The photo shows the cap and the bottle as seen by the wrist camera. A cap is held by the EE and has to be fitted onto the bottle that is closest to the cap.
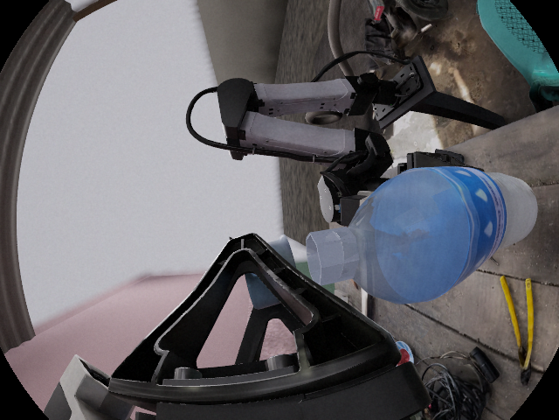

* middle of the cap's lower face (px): (291,267)
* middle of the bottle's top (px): (312,260)
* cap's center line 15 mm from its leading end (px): (260,274)
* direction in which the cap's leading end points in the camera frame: [0.97, -0.20, 0.12]

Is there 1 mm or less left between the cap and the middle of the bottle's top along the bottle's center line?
no
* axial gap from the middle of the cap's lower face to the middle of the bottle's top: 11 mm
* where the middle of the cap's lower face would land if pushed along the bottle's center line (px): (314,264)

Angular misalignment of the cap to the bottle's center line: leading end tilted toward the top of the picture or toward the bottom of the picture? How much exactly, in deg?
up, 5 degrees
